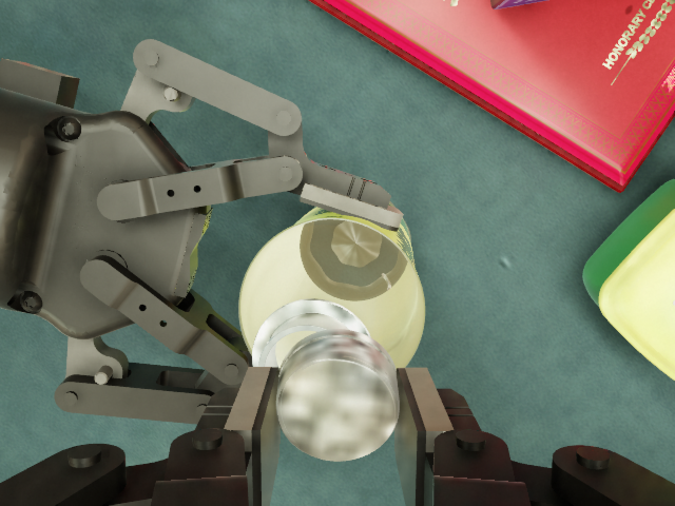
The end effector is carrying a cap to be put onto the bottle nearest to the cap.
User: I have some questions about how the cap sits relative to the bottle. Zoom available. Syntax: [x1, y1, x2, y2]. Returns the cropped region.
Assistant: [190, 206, 490, 506]
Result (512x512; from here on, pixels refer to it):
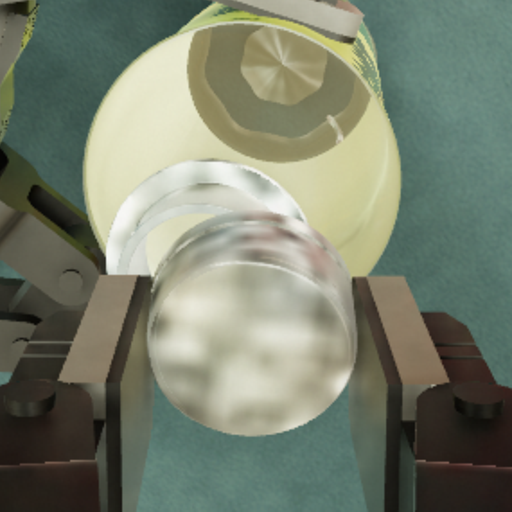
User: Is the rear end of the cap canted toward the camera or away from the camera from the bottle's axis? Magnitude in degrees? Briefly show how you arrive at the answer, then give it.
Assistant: If it were straight, the cap would be seen about 21° from end-on
It's seen about 30° from end-on
Its rear end leans 30 - 21 = 9° away from the camera, so its leading end points toward the camera
So: away, 9°
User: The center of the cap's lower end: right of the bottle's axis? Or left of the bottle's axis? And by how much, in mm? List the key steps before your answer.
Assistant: Leading end at (252, 301), bottle at (201, 287)
Gap along the axis ≈ 4.8 mm
Pushed straight on, it lands at (254, 289)
Its miss has a component of 51.7 px right
Scale that way ≈ 7.06 px/mm
Offset = 51.7 / 7.06 = 7.3 mm
So: right, 7.3 mm
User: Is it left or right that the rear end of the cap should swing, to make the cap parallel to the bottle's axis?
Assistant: left
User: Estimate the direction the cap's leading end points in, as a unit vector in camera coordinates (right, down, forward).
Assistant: [0.00, -0.34, 0.94]
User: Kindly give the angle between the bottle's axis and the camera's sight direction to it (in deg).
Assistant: 21°
